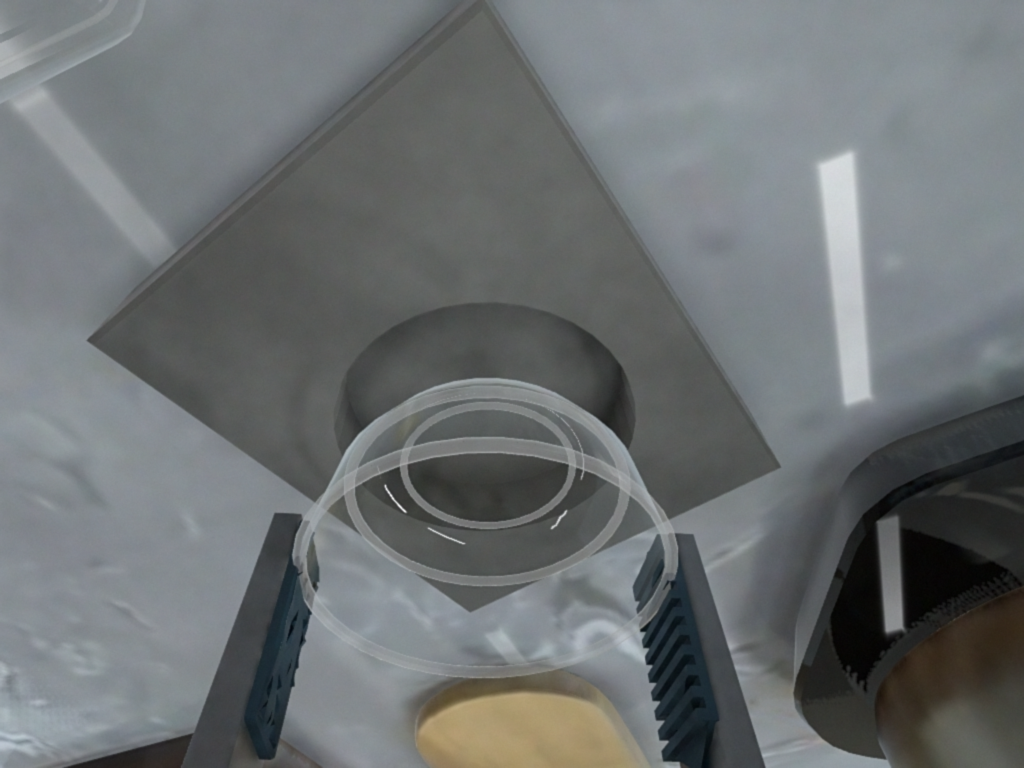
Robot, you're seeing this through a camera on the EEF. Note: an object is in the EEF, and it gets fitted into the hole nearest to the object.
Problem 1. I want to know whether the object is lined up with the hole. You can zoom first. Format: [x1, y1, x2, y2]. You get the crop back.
[150, 30, 740, 620]
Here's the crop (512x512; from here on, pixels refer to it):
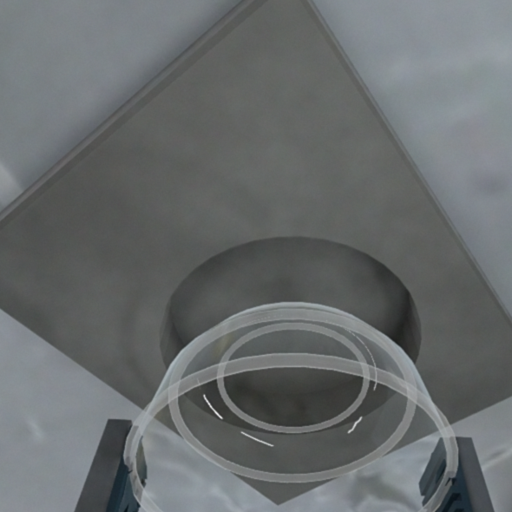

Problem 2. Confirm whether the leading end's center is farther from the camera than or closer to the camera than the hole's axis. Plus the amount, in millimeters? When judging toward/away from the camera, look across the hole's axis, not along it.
farther, 9.4 mm

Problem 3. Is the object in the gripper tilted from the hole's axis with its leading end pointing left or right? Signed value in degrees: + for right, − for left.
1.4

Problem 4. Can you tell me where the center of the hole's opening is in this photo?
(292, 350)

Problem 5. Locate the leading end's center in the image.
(293, 378)

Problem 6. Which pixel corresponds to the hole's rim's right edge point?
(420, 346)

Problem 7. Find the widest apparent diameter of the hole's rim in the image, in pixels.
262 px

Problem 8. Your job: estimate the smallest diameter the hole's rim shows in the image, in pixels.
197 px

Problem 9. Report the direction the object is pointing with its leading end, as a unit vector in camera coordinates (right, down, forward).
[-0.02, -0.61, 0.79]

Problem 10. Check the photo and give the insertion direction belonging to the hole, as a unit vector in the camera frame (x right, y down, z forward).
[-0.05, -0.60, 0.80]

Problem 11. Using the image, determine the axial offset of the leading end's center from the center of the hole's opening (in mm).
2.3 mm

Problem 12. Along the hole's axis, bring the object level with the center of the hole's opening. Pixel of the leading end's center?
(293, 372)
